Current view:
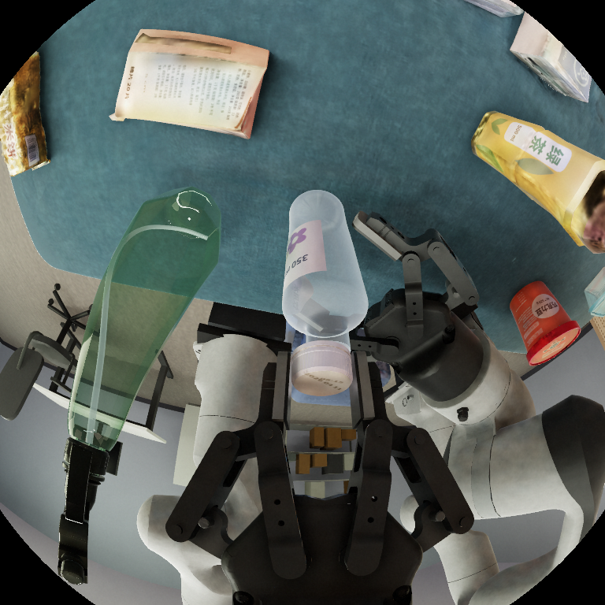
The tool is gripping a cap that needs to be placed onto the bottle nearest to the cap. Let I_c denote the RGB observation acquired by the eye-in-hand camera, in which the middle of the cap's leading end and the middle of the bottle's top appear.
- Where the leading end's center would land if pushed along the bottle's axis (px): (320, 352)
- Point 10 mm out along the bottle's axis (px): (329, 368)
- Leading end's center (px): (321, 357)
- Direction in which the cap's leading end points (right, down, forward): [0.02, -0.71, 0.71]
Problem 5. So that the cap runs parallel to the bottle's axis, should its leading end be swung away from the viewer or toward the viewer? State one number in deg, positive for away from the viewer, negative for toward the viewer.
-4
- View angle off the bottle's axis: 61°
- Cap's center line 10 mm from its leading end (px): (321, 373)
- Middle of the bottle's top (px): (328, 352)
